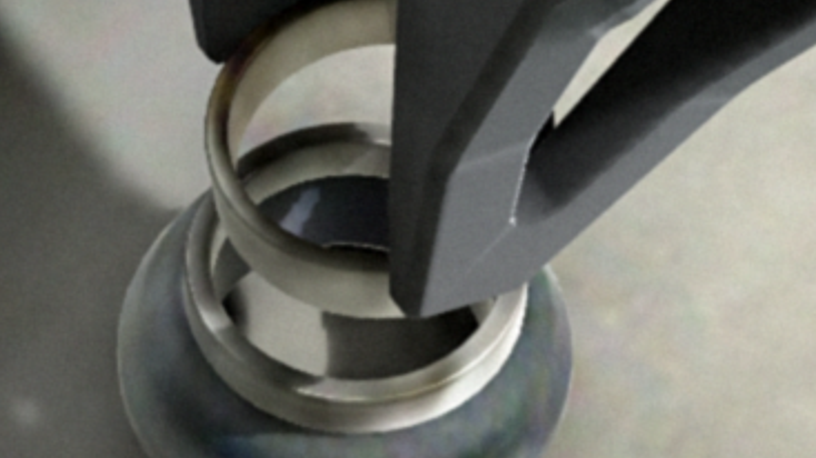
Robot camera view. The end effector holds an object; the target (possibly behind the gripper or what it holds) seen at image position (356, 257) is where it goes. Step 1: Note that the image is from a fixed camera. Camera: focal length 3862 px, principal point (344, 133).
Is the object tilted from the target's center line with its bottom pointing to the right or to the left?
Right
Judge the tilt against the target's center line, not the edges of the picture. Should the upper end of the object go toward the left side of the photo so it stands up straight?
No
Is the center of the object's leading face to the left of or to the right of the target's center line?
Right
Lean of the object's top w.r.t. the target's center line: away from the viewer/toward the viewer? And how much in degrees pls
Toward, 5 deg
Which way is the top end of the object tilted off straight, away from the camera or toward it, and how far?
Toward the camera, 5 degrees
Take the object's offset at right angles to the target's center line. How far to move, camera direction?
1.4 mm toward the camera.
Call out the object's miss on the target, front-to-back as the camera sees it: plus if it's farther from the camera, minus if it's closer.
+1.4 mm
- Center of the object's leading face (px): (384, 170)
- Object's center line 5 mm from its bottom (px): (381, 143)
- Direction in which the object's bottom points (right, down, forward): [0.07, 0.54, 0.84]
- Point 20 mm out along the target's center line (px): (361, 138)
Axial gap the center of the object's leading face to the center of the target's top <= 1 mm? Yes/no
No
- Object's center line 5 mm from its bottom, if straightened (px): (386, 139)
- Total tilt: 7 deg
